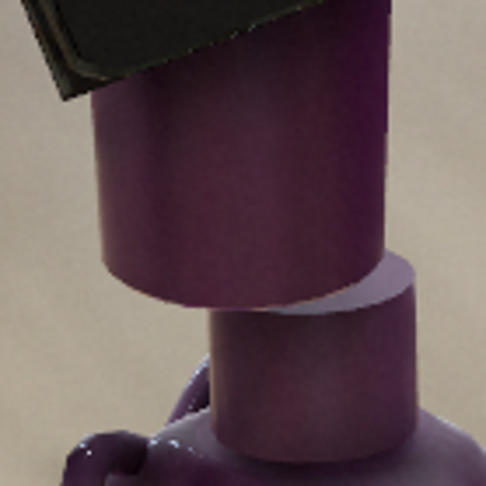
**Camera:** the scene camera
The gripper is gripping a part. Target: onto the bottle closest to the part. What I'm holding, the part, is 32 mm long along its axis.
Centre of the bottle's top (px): [310, 276]
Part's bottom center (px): [243, 262]
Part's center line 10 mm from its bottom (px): [240, 86]
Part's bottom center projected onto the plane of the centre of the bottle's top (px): [245, 334]

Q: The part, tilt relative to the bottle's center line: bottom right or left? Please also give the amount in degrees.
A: 1° left

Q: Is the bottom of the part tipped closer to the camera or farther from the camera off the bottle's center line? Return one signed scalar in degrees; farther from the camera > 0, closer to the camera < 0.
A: 1

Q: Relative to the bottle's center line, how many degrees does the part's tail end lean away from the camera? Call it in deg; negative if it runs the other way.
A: -1

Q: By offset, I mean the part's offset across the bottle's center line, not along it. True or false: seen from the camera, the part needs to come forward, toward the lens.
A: False
